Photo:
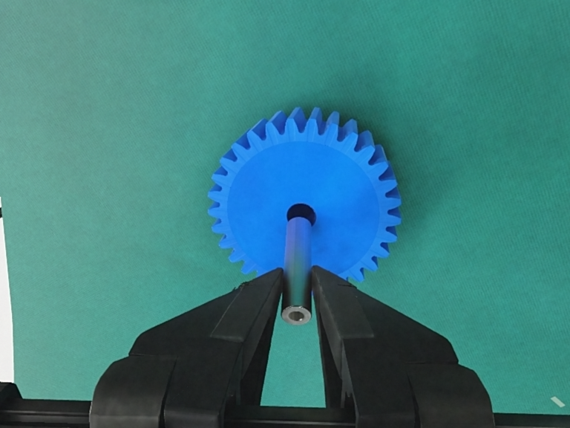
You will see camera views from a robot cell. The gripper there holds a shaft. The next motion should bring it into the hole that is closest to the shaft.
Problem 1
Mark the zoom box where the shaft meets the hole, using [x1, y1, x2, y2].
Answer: [230, 190, 350, 310]
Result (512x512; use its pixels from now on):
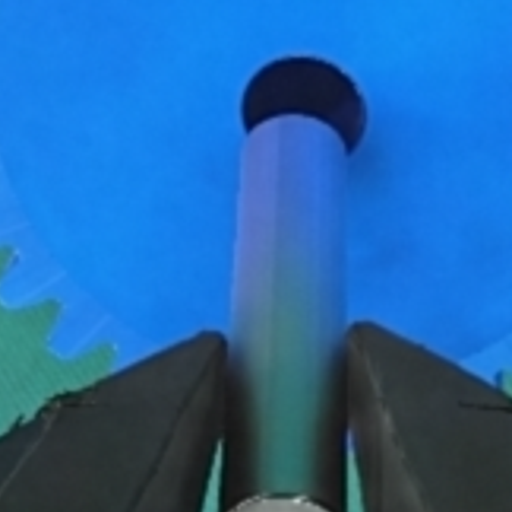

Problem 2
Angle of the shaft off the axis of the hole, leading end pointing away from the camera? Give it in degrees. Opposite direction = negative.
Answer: -13

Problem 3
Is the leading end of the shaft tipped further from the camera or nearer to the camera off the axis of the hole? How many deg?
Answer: nearer, 13 deg

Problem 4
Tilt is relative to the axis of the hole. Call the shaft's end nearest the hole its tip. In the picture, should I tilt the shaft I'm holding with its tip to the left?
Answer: No

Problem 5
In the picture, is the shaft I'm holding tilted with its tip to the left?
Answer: Yes

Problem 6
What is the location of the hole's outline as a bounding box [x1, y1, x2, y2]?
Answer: [245, 58, 362, 166]

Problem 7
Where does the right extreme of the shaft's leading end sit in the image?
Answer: (345, 161)

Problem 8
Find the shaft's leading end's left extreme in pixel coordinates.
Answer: (242, 145)

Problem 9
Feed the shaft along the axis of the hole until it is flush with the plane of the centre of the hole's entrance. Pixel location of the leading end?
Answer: (298, 134)

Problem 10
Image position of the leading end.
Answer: (293, 153)

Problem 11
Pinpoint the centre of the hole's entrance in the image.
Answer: (303, 113)

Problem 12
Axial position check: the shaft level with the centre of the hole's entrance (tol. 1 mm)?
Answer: no

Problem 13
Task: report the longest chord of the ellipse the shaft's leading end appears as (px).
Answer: 104 px

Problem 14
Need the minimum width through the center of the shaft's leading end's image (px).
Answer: 79 px

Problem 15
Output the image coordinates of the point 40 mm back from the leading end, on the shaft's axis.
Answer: (285, 423)

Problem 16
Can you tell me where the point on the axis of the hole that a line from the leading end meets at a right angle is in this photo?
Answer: (298, 131)

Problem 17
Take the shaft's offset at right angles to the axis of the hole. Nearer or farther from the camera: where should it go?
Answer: nearer

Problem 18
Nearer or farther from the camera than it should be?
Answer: farther
